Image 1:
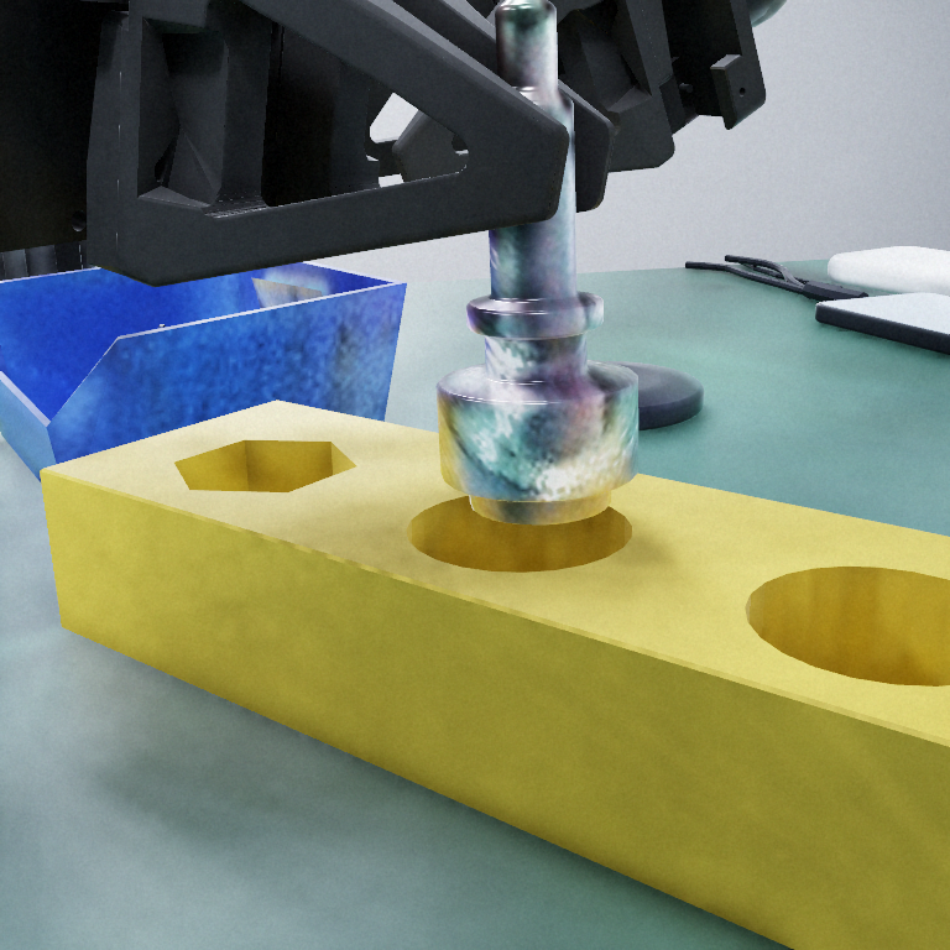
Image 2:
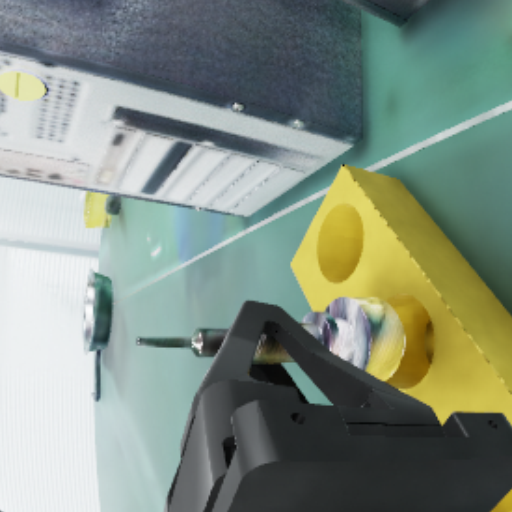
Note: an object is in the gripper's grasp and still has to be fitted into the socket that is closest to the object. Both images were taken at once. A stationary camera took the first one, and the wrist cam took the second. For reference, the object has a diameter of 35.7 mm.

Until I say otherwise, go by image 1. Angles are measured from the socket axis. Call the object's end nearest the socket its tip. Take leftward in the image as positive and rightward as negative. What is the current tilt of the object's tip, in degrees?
-2°
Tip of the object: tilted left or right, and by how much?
Right by 2°
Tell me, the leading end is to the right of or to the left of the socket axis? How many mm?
Right, 4 mm
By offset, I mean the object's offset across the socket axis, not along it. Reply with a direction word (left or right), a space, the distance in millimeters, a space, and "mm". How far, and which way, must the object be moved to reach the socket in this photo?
left 4 mm
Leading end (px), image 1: [540, 502]
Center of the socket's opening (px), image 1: [519, 528]
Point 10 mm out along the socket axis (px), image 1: [518, 476]
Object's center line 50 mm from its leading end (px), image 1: [532, 225]
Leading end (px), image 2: [385, 339]
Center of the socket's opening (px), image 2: [400, 341]
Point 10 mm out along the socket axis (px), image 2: [382, 341]
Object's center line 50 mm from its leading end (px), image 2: [284, 342]
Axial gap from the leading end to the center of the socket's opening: 5 mm
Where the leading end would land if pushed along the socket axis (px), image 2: [394, 339]
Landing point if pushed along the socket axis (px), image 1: [540, 527]
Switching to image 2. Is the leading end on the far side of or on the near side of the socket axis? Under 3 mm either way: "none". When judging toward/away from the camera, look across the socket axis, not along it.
Far side
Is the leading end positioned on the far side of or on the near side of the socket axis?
Far side
